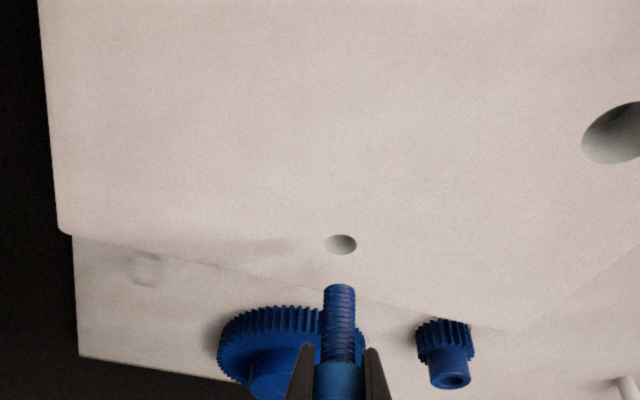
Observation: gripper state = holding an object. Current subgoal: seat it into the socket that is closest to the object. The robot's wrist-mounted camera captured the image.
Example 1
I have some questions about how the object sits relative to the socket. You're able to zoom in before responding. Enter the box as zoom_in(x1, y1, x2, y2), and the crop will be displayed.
zoom_in(220, 140, 480, 400)
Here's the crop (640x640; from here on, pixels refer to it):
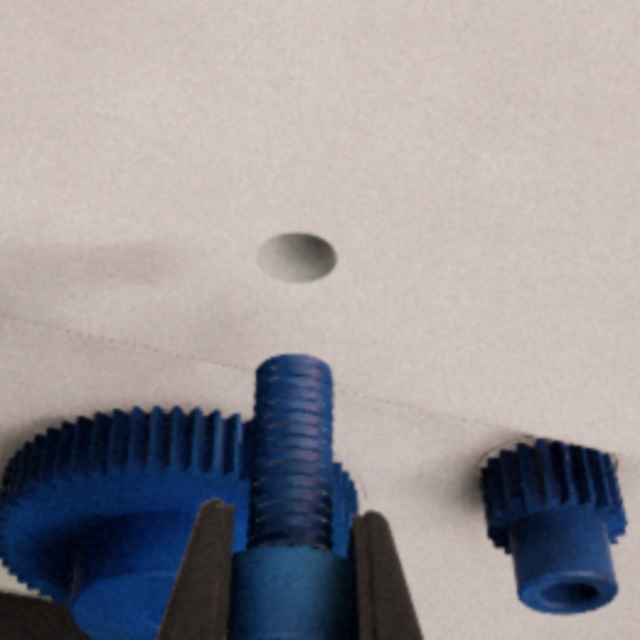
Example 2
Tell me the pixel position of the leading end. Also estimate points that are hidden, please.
(294, 373)
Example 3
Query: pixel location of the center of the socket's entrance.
(295, 259)
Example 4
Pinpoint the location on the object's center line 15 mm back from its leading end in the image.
(290, 516)
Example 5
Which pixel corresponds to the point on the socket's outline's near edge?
(296, 233)
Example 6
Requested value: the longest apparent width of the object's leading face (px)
79
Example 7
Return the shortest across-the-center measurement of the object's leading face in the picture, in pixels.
39
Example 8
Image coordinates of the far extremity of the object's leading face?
(294, 393)
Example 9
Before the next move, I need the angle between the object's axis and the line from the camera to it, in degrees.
60.7
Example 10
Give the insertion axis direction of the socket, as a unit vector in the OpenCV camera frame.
[0.04, -0.71, 0.71]
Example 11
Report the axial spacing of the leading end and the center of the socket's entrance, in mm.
16
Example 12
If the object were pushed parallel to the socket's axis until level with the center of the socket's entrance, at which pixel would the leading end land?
(295, 249)
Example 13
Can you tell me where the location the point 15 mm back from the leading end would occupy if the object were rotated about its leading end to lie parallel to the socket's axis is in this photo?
(293, 511)
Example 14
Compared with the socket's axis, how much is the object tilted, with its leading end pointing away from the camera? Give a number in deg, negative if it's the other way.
-4.3
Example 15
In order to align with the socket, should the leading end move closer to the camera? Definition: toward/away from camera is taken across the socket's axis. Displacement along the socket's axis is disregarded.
no
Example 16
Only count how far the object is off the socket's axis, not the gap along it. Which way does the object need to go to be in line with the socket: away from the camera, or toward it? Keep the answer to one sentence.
It needs to go away from the camera.
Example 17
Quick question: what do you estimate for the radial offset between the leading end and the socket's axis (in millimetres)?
2
